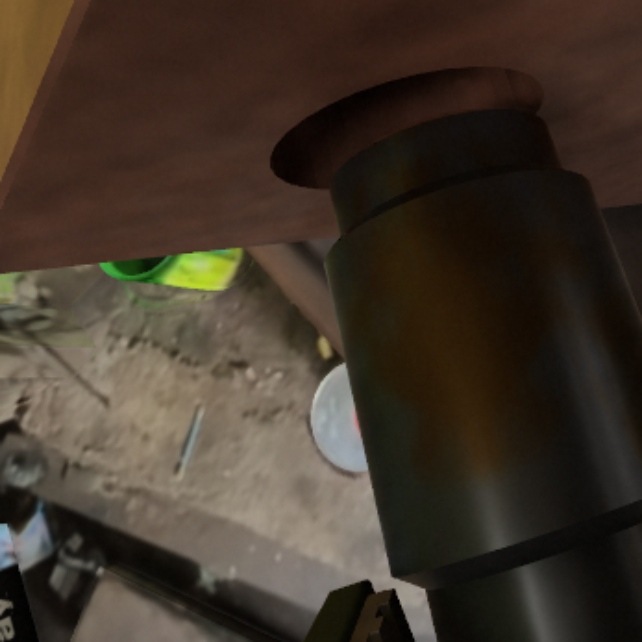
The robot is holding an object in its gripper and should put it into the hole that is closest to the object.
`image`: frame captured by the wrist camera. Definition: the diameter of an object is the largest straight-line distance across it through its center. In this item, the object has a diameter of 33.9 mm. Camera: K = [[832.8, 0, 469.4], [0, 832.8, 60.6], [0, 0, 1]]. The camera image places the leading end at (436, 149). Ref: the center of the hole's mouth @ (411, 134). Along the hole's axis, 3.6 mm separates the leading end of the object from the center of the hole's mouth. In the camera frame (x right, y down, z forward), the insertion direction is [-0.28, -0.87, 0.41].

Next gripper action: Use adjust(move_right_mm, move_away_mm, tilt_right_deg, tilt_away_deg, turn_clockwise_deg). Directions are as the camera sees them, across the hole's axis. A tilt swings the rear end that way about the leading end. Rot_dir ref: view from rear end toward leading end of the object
adjust(-2.7, 1.7, 0, 2, 0)
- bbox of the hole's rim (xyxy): [270, 66, 543, 189]
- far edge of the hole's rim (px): (423, 175)
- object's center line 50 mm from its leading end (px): (566, 586)
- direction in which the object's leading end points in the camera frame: [-0.29, -0.85, 0.44]
